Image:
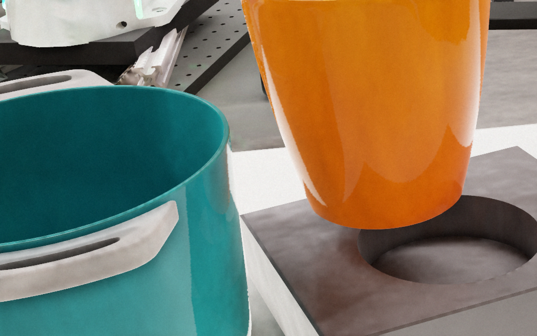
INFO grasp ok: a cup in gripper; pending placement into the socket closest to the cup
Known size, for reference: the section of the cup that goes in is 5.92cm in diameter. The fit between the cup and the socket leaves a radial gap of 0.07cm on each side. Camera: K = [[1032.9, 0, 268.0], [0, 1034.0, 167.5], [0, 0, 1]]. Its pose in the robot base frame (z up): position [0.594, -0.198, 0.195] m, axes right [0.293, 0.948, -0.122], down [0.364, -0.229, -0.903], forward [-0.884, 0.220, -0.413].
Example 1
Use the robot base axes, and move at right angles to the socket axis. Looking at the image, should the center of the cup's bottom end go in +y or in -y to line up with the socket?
+y
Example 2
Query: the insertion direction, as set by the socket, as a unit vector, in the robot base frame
[0.00, 0.00, -1.00]
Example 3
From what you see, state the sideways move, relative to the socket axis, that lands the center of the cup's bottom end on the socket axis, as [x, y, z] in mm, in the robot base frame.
[14.2, 15.5, 0.0]
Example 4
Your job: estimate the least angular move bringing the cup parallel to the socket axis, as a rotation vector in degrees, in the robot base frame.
[-1, 0, 0]
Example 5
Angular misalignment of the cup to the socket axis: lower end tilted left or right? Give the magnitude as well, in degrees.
Right, 1°
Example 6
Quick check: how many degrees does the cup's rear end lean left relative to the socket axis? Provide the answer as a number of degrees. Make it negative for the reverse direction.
1
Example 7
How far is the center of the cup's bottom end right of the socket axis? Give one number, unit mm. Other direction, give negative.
-19.7
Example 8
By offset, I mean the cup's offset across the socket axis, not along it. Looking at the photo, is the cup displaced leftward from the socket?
Yes
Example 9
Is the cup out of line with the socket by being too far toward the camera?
No
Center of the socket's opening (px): (448, 236)
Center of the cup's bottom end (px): (385, 194)
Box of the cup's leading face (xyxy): [309, 160, 463, 231]
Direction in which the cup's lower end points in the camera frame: [0.13, 0.90, 0.42]
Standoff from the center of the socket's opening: 13.6 mm
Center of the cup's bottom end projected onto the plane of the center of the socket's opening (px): (388, 229)
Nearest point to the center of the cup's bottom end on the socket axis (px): (446, 199)
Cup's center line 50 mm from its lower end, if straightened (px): (373, 52)
